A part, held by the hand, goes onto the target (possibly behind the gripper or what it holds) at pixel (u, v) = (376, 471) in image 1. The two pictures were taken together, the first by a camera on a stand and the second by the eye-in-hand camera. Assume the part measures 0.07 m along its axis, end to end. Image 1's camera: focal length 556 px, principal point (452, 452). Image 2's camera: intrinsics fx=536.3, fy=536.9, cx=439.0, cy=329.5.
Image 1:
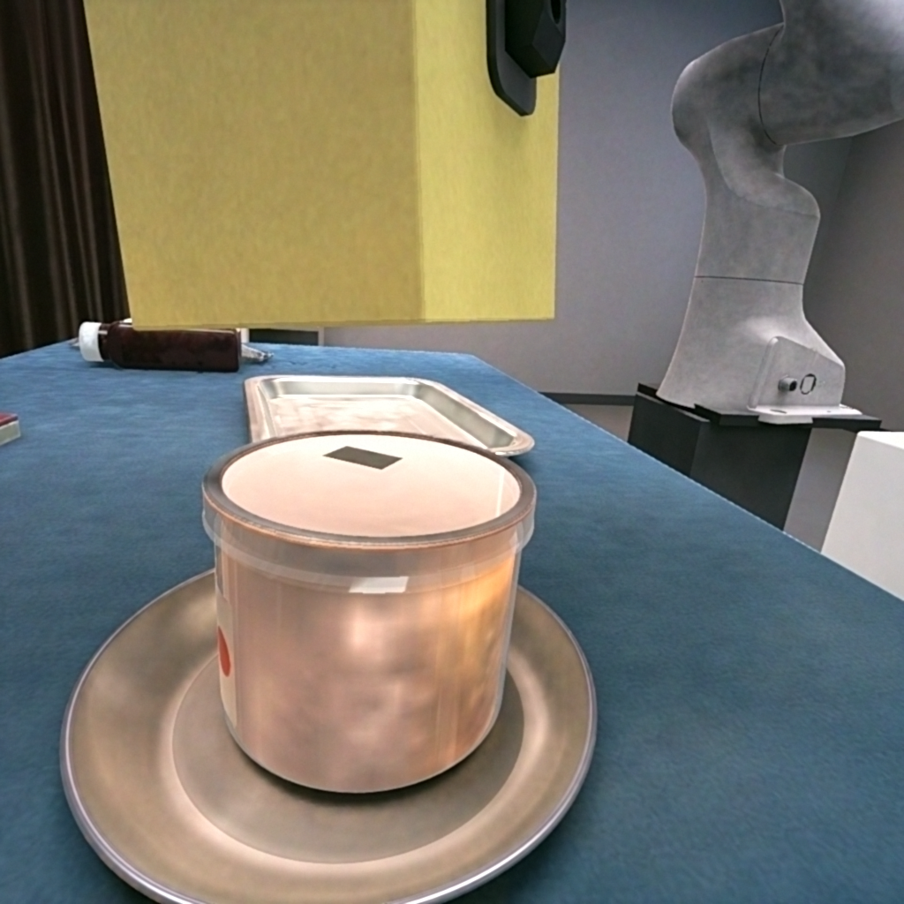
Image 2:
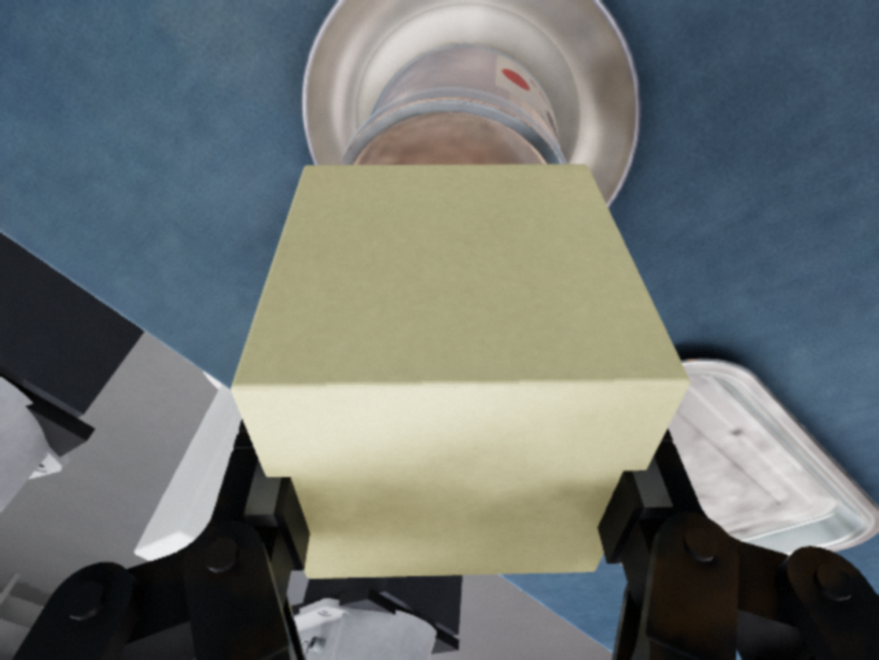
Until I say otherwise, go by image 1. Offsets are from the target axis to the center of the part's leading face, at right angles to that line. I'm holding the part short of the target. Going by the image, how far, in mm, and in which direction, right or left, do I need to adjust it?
3.5 mm, right

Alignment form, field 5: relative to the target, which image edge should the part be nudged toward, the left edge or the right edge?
Right edge

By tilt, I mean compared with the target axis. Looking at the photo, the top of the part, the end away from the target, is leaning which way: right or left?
left

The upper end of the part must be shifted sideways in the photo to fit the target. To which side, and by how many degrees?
Right, 5°

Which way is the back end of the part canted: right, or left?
It's canted left.

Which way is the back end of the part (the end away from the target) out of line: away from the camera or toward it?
Away from the camera

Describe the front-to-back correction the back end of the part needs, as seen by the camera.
Leaning toward the camera

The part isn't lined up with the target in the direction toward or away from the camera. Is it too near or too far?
Too near
